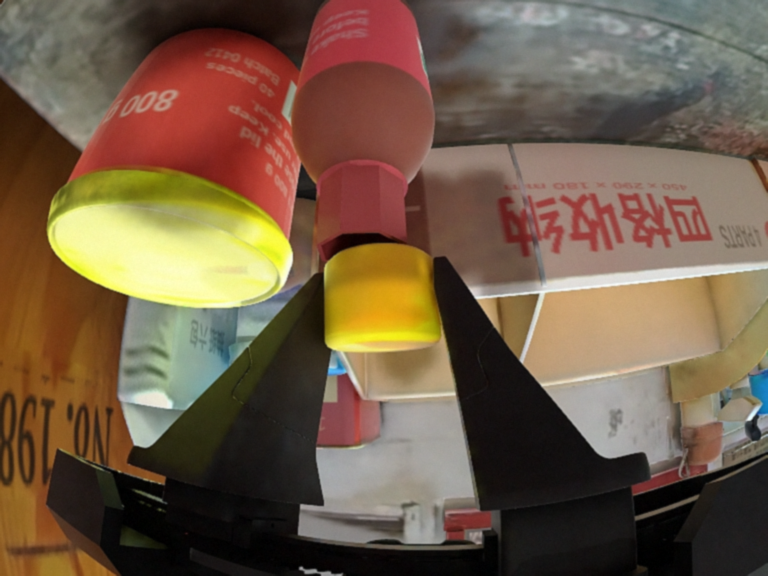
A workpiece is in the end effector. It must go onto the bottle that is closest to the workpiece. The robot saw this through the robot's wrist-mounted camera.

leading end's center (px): (379, 262)
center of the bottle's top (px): (362, 251)
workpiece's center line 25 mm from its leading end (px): (383, 342)
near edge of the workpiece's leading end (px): (380, 240)
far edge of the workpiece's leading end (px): (378, 278)
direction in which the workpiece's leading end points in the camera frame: [-0.05, -0.96, 0.28]
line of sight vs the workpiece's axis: 70°
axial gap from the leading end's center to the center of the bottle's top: 2.4 mm
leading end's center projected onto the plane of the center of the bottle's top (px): (379, 255)
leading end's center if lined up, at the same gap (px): (362, 259)
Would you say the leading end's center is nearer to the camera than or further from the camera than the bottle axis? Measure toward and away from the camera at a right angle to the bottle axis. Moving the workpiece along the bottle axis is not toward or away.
further
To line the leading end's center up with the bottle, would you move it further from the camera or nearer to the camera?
nearer
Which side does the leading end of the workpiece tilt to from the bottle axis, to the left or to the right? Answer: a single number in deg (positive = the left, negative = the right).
1
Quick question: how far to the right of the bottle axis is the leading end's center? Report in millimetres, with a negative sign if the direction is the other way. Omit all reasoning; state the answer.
5.4
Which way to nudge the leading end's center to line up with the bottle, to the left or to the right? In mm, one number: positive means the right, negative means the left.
-5.4
